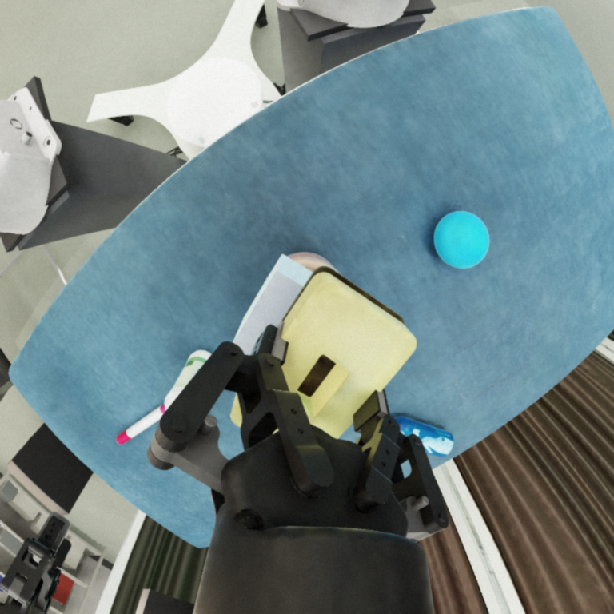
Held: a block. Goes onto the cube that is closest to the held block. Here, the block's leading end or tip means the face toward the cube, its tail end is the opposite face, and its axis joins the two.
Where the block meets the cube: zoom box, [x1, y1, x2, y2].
[130, 220, 460, 550]
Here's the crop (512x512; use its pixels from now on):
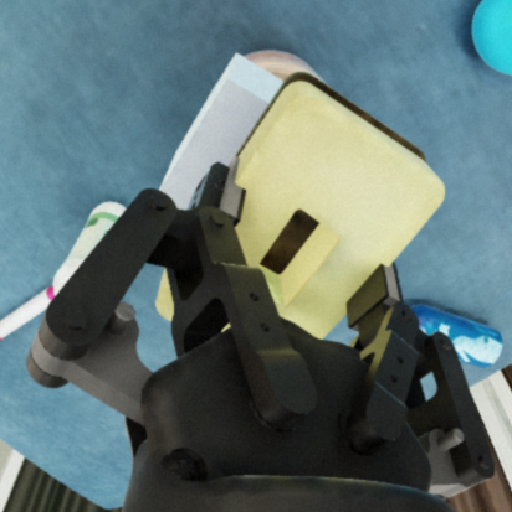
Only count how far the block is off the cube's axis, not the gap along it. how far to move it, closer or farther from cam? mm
closer, 7.7 mm
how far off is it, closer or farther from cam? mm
farther, 7.7 mm
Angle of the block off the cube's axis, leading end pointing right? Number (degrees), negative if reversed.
0
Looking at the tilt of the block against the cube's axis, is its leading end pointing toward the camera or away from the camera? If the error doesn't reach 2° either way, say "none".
none
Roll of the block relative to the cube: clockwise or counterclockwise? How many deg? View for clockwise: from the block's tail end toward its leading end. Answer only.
Clockwise, 1°
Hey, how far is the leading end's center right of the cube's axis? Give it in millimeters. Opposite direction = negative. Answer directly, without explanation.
14.4
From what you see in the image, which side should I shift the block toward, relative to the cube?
The left
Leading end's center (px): (290,215)
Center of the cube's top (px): (255,183)
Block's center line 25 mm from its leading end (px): (294,247)
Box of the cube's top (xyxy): [151, 77, 363, 271]
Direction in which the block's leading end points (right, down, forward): [-0.03, -0.33, 0.94]
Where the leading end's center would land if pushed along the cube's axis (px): (287,197)
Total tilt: 0°
